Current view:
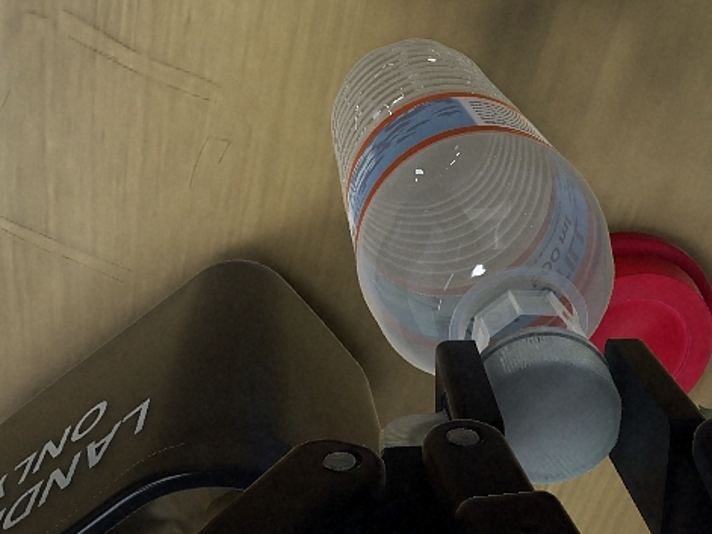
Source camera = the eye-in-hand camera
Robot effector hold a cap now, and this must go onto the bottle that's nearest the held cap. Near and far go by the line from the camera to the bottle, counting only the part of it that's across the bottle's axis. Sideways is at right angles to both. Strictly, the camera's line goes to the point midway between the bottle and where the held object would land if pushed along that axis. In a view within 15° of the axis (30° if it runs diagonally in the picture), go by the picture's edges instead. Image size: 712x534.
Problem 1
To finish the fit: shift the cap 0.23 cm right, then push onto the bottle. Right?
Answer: Not yet. Tilt the cap's rear end 4° right and 4° away from the camera, pivoting on its leading end. Then make that move, and push it straight on.
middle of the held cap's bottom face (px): (536, 390)
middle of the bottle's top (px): (532, 356)
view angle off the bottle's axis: 35°
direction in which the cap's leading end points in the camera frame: [0.01, -0.43, 0.90]
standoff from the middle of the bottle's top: 1.14 cm
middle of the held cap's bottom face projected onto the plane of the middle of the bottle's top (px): (522, 360)
